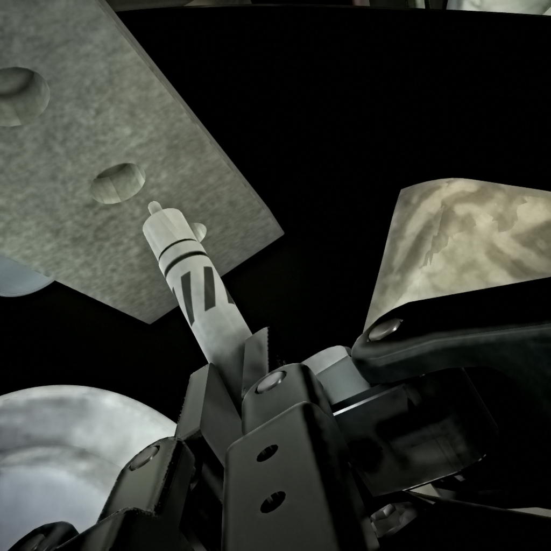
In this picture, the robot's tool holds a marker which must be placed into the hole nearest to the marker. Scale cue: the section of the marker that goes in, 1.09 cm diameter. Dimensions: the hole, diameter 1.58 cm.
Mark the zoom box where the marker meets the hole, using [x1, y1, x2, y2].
[30, 40, 330, 340]
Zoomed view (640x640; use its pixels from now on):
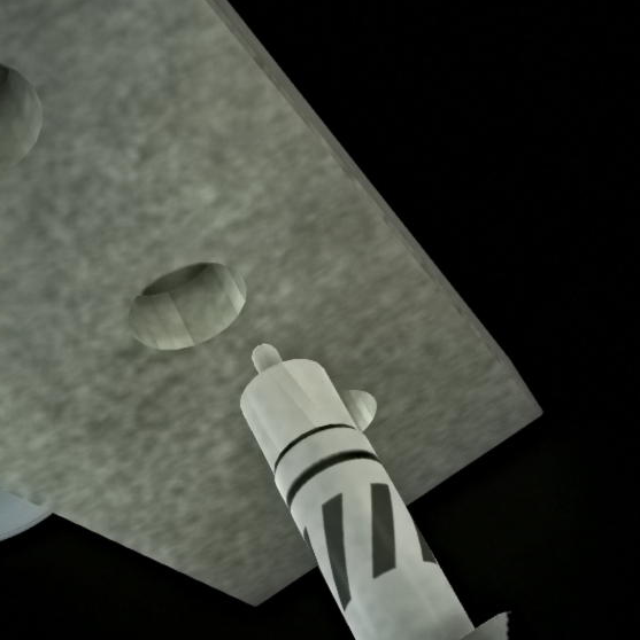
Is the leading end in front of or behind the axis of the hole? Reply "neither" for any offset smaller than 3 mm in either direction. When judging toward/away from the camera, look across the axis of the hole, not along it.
in front
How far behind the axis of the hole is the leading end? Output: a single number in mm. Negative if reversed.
-4.9
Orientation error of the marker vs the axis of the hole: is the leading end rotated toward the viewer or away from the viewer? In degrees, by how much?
2° away
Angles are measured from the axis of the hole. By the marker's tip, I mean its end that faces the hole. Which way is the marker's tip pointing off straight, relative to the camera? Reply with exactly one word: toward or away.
away
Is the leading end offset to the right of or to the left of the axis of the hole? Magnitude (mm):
5.6 mm right
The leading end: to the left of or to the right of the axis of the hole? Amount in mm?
5.6 mm right
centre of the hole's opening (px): (188, 307)
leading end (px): (260, 347)
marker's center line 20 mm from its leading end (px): (326, 470)
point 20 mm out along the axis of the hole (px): (247, 423)
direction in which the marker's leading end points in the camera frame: [-0.47, -0.76, 0.44]
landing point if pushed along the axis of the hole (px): (217, 266)
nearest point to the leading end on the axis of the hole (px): (229, 388)
